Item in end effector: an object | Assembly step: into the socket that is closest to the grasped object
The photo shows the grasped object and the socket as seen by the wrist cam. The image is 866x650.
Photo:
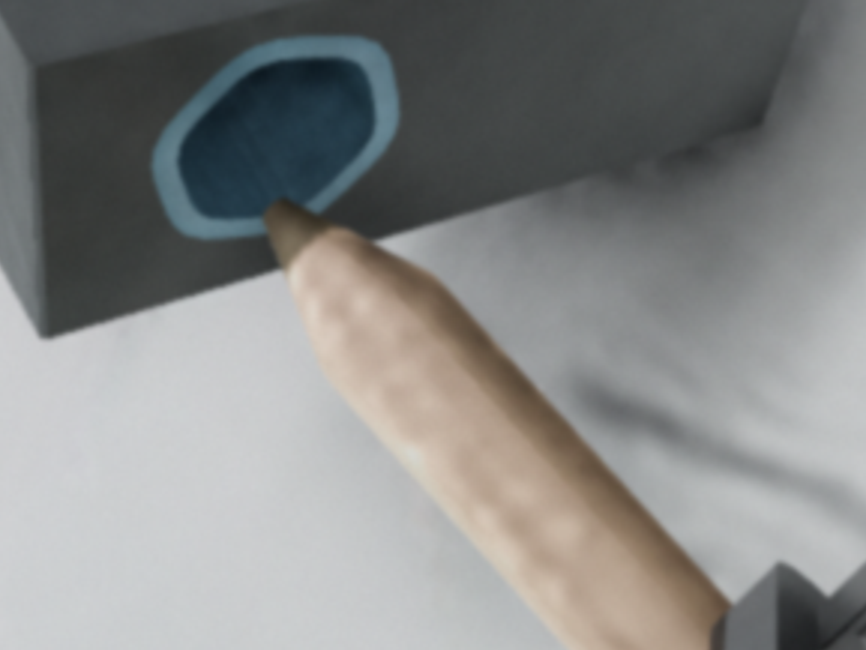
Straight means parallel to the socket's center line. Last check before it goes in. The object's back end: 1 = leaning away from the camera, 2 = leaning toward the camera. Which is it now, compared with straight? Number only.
1

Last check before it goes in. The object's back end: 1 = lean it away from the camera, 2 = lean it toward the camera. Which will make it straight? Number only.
2

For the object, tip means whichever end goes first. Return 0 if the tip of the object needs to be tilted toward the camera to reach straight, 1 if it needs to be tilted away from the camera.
1

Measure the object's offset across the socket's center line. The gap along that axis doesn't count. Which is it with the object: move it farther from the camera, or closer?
Move it closer to the camera, 3 mm.

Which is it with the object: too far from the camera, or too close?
Too far from the camera, 3 mm.

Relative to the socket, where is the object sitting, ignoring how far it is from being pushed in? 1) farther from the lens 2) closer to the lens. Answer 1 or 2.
1

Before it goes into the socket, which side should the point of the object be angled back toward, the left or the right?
It should be angled back toward the right.

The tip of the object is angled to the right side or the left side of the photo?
It is angled to the left side.

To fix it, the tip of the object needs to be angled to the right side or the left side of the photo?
It needs to be angled to the right side.

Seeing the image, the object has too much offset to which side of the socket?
The left
